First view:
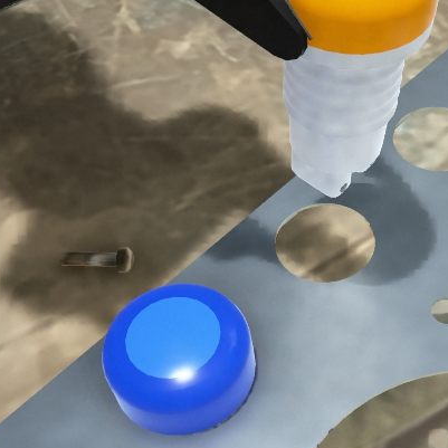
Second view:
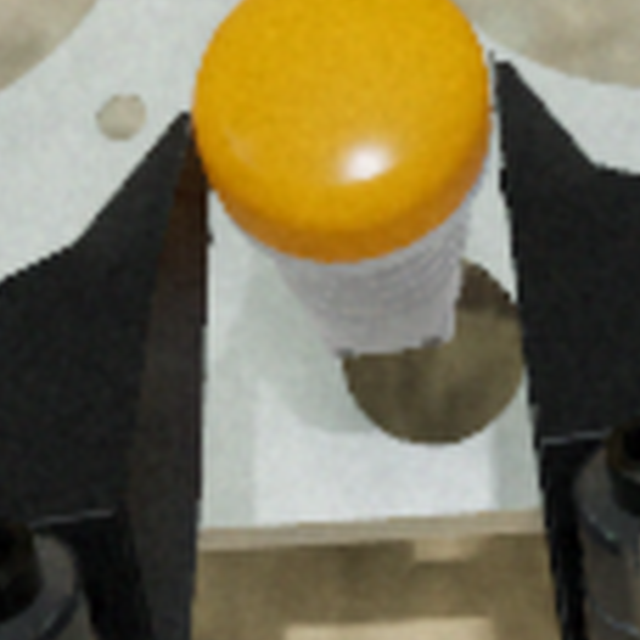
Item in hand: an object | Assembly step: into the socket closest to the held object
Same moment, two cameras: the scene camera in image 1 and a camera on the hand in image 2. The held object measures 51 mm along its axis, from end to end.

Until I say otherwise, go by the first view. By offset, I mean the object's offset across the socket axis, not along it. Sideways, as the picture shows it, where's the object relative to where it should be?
Too far right
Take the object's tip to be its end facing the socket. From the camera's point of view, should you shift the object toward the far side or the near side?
The near side
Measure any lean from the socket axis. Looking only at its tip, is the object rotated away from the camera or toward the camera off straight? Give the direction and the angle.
Away from the camera, 2°
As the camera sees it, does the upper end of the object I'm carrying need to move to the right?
No
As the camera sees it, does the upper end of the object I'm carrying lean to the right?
Yes
